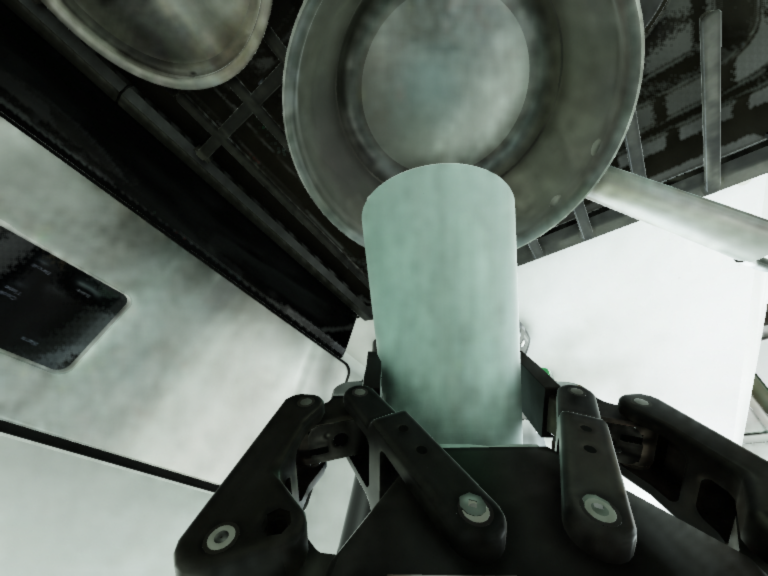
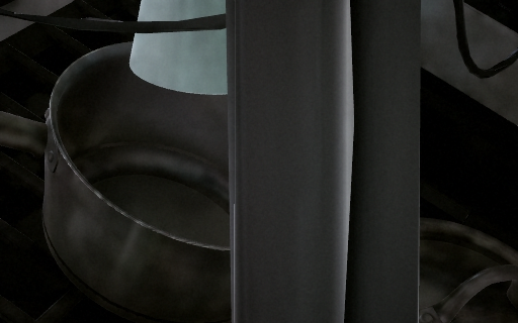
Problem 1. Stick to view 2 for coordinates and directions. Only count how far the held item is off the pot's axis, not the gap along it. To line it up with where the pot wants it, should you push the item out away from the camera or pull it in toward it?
Pull in
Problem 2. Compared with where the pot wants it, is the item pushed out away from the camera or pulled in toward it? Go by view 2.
Pushed out
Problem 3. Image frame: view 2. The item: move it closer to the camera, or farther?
Closer
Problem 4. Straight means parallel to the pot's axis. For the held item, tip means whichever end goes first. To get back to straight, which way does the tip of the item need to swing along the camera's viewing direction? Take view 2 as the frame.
Away from the camera
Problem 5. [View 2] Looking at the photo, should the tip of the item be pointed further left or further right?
It should be pointed further left.
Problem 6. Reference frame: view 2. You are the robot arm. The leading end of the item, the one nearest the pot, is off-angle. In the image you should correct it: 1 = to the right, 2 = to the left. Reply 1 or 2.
2
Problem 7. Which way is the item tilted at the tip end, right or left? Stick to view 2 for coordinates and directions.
Right
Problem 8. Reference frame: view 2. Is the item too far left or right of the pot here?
left
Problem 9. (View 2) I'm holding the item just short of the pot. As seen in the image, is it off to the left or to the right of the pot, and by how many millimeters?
To the left, 16.7 mm
